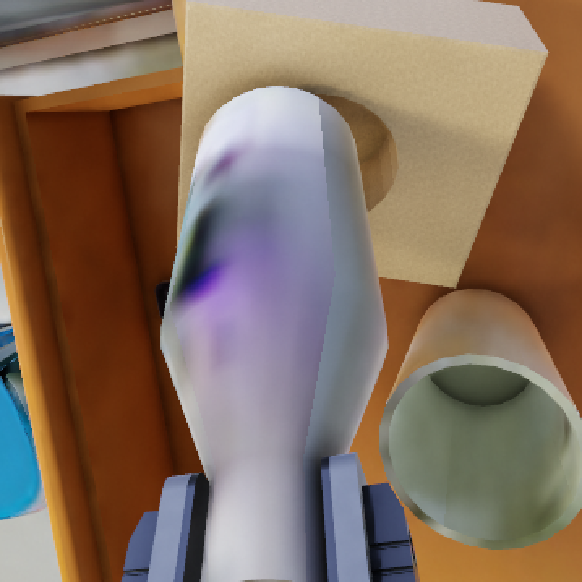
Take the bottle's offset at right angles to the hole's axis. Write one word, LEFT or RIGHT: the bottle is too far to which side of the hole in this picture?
LEFT
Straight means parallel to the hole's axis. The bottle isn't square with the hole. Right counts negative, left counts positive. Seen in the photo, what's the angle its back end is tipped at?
-4°
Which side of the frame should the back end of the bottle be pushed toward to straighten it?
Left
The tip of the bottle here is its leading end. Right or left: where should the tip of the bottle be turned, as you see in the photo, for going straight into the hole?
right
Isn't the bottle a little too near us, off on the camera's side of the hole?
Yes
